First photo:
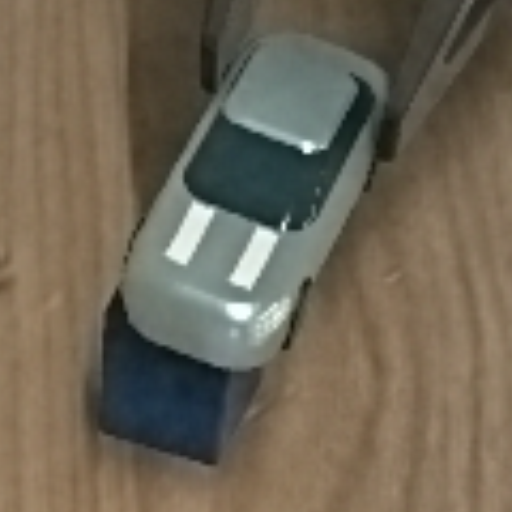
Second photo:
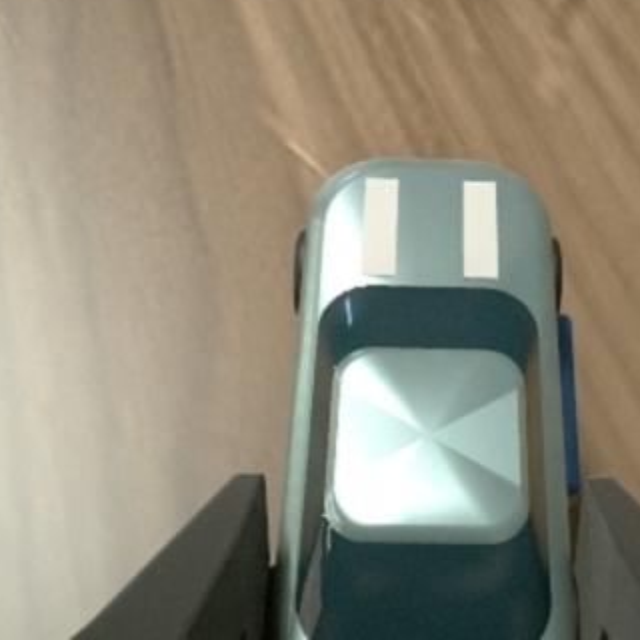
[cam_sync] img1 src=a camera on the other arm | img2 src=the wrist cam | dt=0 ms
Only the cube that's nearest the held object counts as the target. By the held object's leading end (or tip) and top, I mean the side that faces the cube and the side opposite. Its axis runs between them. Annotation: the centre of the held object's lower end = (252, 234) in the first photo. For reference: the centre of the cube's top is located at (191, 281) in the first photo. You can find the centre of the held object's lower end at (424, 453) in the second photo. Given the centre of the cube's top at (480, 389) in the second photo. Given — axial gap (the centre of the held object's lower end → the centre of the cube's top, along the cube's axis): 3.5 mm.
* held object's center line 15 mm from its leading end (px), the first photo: (270, 150)
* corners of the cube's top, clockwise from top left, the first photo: (152, 217), (282, 252), (232, 348), (100, 310)
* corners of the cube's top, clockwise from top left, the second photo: (382, 293), (574, 309), (586, 493), (374, 481)
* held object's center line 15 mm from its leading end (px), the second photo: (427, 397)
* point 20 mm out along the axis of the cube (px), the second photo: (510, 312)
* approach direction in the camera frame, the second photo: [-0.16, 0.57, 0.81]
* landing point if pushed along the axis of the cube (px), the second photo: (420, 464)
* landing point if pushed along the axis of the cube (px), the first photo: (250, 254)
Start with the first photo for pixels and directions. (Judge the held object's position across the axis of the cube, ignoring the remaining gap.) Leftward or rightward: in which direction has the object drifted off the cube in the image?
Rightward
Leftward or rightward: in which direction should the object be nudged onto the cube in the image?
Leftward
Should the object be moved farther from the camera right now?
No
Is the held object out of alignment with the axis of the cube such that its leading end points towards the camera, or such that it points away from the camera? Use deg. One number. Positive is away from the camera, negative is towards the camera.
2
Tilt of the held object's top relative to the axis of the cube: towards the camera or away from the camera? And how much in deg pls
2° towards
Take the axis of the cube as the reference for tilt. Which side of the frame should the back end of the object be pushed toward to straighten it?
Left
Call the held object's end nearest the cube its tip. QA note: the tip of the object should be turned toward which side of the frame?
Right
